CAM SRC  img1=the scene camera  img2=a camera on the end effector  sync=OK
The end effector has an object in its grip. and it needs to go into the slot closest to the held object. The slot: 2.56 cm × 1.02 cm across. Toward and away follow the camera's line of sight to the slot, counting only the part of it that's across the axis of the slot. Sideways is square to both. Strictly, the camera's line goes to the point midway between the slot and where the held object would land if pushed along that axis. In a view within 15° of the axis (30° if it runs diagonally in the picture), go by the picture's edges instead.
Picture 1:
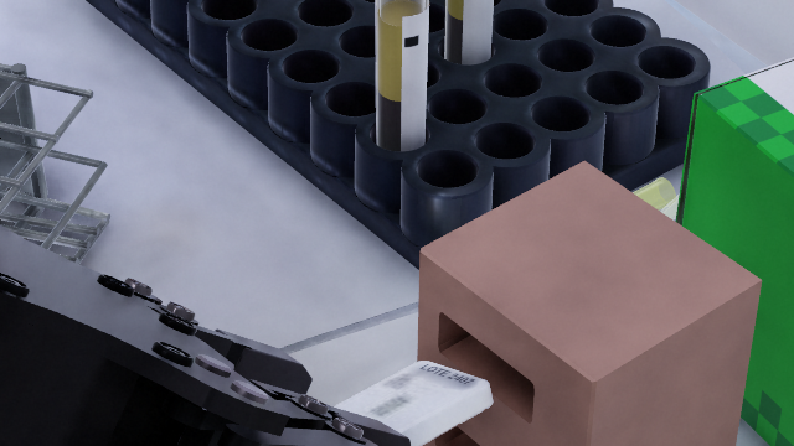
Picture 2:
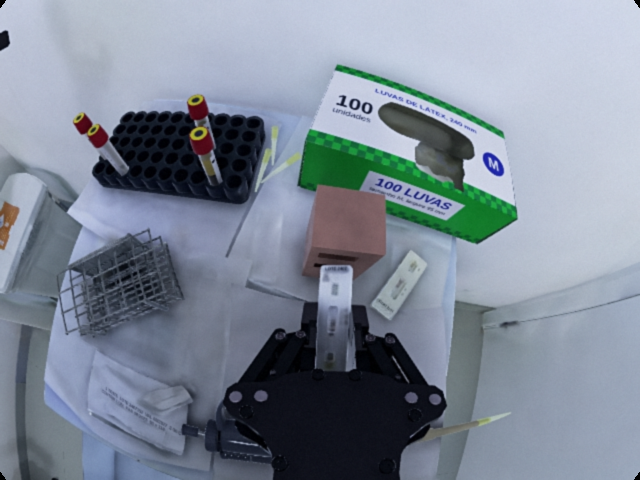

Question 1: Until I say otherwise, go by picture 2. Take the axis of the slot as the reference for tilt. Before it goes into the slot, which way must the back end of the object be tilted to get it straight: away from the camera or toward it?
The back end must be tilted 2° away from the camera.
